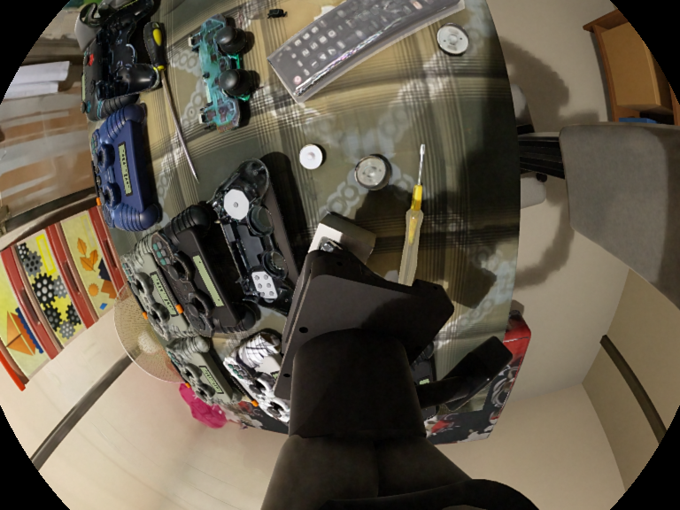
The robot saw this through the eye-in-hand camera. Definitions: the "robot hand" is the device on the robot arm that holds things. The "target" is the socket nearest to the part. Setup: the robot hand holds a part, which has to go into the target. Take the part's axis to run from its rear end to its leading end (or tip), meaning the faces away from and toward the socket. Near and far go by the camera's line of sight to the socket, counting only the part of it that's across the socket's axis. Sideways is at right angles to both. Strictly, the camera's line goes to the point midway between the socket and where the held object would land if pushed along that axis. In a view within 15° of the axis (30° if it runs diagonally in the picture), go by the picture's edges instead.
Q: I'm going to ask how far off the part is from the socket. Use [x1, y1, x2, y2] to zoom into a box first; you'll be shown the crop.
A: [280, 190, 380, 290]
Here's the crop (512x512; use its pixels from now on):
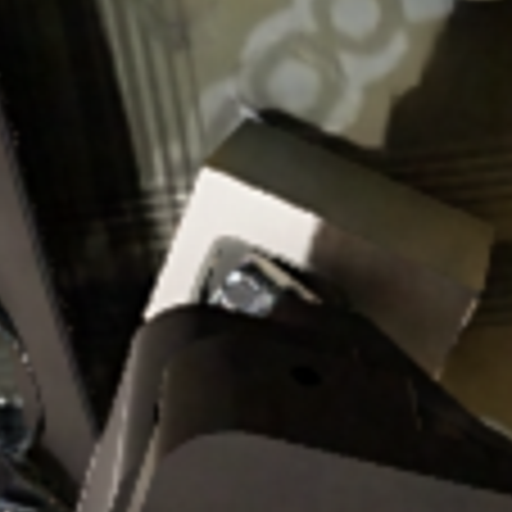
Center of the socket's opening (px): (269, 301)
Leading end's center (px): (279, 306)
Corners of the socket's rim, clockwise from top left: (222, 234), (349, 291), (314, 367), (191, 311)
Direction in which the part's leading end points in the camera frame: [0.20, -0.40, 0.89]
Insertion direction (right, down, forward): [0.19, -0.40, 0.90]
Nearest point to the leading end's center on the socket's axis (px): (268, 302)
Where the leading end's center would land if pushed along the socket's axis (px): (279, 305)
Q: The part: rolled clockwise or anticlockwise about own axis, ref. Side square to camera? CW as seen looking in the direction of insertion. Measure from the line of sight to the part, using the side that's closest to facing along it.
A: Clockwise
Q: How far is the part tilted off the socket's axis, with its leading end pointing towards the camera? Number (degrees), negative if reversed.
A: 0
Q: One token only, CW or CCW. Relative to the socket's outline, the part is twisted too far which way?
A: CW
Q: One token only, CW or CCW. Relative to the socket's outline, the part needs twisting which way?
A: CCW
